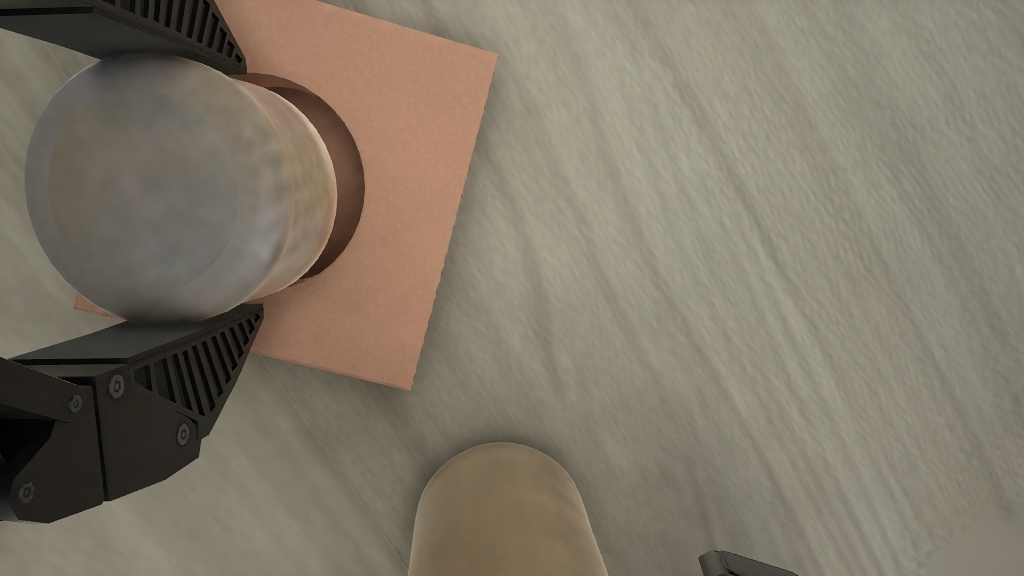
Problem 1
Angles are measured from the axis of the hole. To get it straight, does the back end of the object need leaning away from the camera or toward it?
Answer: Toward the camera
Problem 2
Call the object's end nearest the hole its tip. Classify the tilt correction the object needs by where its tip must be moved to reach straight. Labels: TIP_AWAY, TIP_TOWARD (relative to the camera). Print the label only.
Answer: TIP_AWAY
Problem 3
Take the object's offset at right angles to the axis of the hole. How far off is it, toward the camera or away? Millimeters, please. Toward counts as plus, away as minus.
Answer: -3.9 mm
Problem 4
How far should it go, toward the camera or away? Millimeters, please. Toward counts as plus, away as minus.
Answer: +3.9 mm
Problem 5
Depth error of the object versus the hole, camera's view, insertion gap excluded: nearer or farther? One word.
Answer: farther
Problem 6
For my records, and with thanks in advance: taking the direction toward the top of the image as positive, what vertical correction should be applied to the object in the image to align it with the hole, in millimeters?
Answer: +2.8 mm
